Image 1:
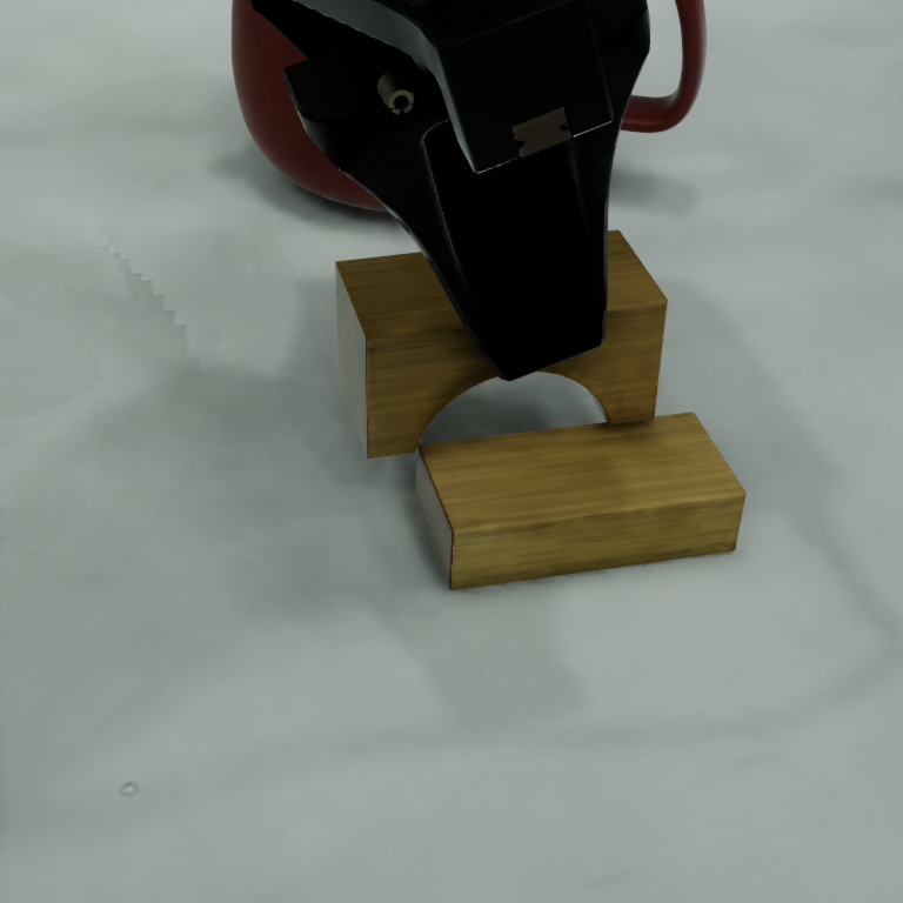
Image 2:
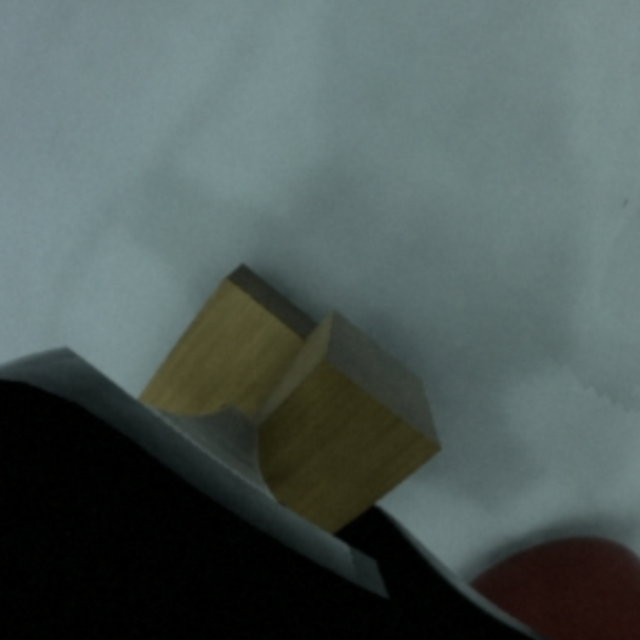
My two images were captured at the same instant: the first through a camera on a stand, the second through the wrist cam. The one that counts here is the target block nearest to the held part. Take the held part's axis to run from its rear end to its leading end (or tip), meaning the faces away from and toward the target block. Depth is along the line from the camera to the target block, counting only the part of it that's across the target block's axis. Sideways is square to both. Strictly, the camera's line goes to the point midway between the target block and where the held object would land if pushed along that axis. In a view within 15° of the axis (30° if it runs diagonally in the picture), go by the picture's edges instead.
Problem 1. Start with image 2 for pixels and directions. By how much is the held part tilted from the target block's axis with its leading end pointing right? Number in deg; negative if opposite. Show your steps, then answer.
Leading end at (303, 424)
20 mm back along its center line: (292, 473)
If it were straight, that would be at (290, 474)
The difference has a component of 1.0 px right
At about 4.57 px/mm, that's 1.0 / 4.57 = 0.2 mm
Its rear end leans asin(0.2 / 20) = 1° that way, so its leading end points left
So: -1
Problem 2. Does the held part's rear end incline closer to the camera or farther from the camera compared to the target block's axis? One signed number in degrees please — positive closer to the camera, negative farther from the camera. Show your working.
If it were straight, the held part would be seen about 35° from end-on
It's seen about 34° from end-on
Its rear end leans 35 - 34 = 1° closer to the camera, so its leading end points farther from the camera
So: 1
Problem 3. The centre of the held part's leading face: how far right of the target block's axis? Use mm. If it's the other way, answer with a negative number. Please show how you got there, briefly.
Leading end at (303, 424), target block at (207, 390)
Gap along the axis ≈ 0.9 mm
Pushed straight on, it lands at (303, 422)
Its miss has a component of 101.6 px right
Scale that way ≈ 3.88 px/mm
Offset = 101.6 / 3.88 = 26.2 mm
So: 26.2
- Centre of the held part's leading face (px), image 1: (494, 398)
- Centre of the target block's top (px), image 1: (580, 467)
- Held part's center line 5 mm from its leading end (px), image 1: (494, 378)
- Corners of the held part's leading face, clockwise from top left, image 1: (337, 377), (607, 342), (655, 420), (367, 460)
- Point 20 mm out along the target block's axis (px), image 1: (590, 381)
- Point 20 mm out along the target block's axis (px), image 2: (178, 434)
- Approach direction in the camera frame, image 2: [0.12, -0.29, 0.95]
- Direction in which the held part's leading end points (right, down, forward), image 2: [0.10, -0.27, 0.96]
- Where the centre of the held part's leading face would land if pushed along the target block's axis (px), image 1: (493, 402)
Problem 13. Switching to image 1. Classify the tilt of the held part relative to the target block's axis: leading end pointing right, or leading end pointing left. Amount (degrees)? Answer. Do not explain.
Right, 1 degree
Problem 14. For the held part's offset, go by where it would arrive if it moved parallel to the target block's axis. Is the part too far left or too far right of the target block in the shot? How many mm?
Left, 18.1 mm
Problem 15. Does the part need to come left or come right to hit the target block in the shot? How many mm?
Right, 18.1 mm
